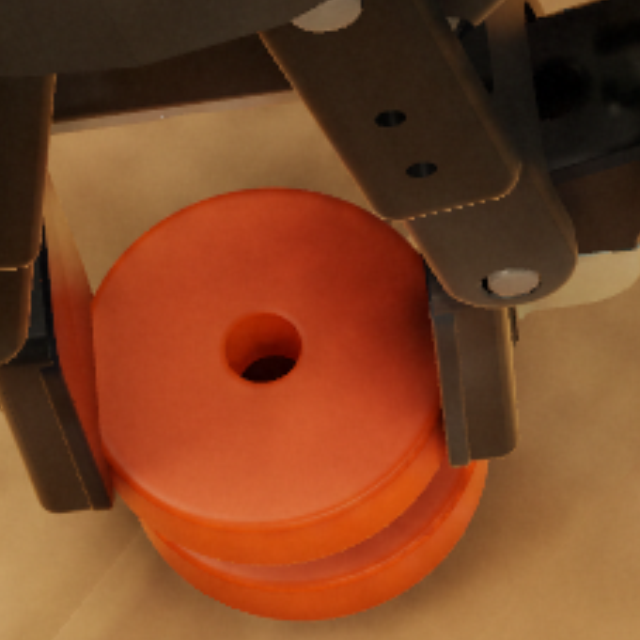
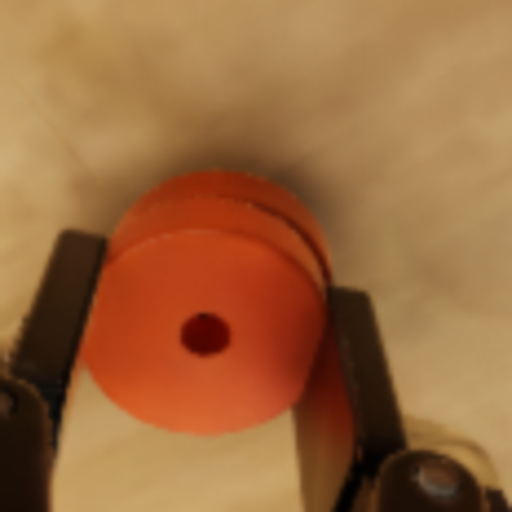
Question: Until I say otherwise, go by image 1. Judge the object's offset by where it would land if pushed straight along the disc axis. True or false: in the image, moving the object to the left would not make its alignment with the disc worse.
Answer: False
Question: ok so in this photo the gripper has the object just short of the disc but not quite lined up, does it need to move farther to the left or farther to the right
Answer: farther to the right
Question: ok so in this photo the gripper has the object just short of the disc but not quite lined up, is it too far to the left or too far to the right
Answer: too far to the left
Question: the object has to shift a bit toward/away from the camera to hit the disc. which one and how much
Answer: toward, 2 mm
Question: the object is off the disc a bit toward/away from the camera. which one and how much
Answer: away, 2 mm
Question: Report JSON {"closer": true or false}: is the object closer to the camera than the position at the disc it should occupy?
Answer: {"closer": false}
